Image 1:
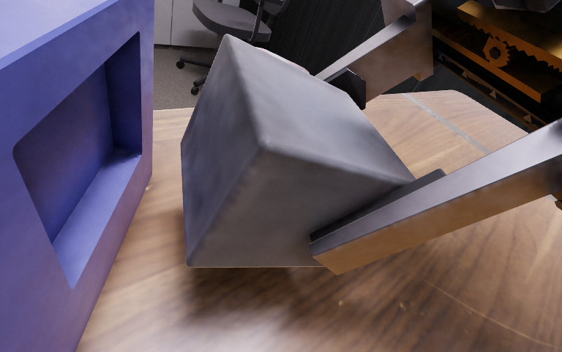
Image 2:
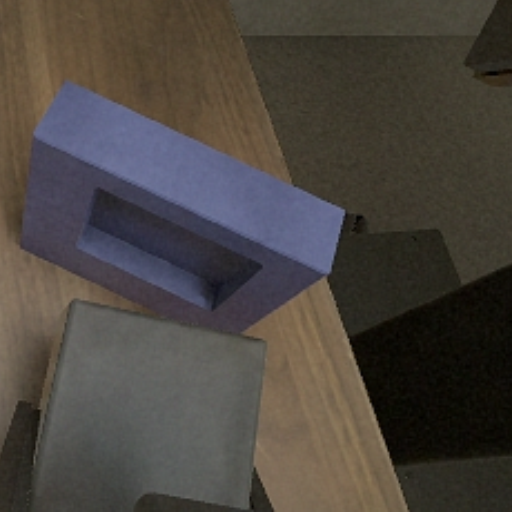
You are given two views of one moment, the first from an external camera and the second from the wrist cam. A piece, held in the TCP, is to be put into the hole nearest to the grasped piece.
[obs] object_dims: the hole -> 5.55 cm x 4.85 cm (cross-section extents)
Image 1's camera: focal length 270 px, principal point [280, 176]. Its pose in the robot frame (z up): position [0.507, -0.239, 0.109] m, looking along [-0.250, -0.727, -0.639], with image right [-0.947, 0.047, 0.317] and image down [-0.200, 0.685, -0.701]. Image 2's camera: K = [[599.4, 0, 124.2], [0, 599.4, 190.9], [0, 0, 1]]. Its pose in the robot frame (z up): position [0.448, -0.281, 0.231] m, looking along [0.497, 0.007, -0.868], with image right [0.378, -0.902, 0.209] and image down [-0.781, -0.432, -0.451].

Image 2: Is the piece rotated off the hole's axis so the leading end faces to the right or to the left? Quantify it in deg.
12.0° left
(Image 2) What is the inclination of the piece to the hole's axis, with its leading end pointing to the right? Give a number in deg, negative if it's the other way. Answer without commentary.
-12.0
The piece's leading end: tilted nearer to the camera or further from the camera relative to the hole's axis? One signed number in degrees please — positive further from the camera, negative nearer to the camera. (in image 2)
-13.9
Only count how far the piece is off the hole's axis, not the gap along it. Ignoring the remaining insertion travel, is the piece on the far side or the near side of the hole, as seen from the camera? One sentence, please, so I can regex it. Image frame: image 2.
It is on the near side.
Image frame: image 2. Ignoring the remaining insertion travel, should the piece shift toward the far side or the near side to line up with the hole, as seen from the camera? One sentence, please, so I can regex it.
It should shift toward the far side.
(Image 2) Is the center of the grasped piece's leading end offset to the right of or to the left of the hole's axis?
right
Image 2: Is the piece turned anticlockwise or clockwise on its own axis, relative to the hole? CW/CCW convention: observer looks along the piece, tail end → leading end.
clockwise
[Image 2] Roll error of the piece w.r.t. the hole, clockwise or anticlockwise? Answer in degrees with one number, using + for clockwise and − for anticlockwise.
1.6
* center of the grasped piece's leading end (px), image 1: [205, 143]
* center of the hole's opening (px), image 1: [108, 153]
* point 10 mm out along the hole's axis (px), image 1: [147, 160]
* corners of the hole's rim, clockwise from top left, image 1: [9, 149], [139, 29], [142, 154], [72, 291]
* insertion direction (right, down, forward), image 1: [-0.95, -0.20, -0.25]
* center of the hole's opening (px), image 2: [159, 255]
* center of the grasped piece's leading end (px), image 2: [153, 323]
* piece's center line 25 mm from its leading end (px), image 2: [138, 409]
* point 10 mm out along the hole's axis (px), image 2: [149, 281]
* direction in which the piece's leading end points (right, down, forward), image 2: [0.19, -0.94, 0.29]
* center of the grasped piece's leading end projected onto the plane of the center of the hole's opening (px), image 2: [180, 256]
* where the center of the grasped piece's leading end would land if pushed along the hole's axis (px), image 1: [114, 122]
